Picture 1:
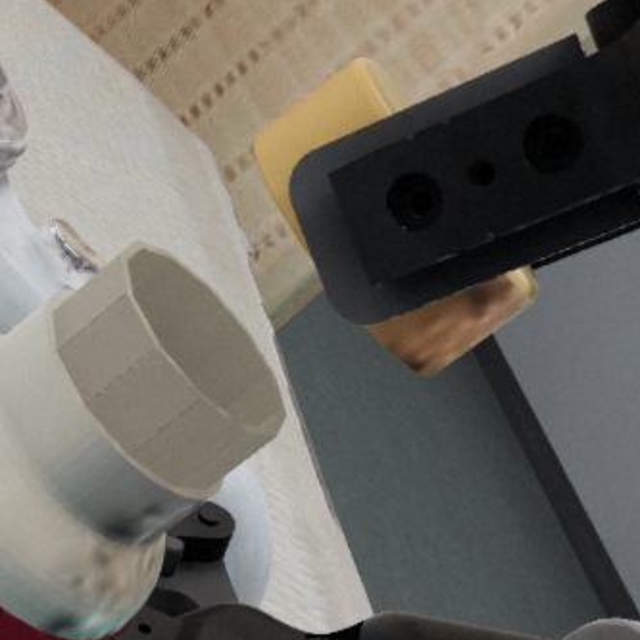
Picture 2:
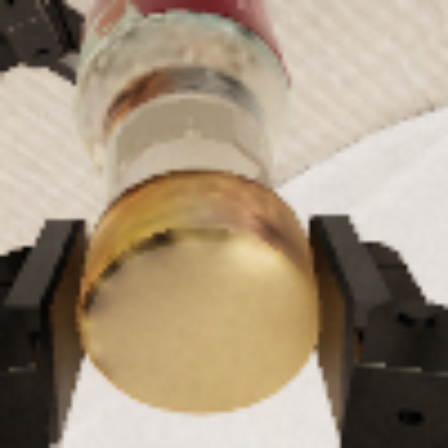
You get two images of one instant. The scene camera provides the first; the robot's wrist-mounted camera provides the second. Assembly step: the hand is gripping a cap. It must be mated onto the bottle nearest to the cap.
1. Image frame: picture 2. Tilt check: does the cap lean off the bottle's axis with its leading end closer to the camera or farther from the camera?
farther

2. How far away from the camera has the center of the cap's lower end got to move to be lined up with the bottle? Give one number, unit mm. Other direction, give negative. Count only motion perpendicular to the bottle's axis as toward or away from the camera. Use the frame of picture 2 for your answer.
3.3

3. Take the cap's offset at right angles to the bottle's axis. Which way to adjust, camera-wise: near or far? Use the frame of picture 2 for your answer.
Far.

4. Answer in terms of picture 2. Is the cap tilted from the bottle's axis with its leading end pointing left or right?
right

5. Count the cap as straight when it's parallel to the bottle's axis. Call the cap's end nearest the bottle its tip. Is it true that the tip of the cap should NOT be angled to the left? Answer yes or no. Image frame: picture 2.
no
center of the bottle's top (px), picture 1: (206, 337)
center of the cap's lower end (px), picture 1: (344, 255)
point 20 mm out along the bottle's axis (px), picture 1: (312, 251)
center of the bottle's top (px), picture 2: (190, 202)
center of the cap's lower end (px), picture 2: (198, 262)
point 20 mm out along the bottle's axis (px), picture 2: (196, 264)
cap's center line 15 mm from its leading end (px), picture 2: (198, 317)
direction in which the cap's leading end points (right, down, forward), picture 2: [0.02, -0.49, 0.87]
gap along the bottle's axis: 23.4 mm
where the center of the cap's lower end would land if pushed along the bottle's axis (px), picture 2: (191, 189)
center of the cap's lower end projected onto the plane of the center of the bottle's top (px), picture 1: (219, 356)
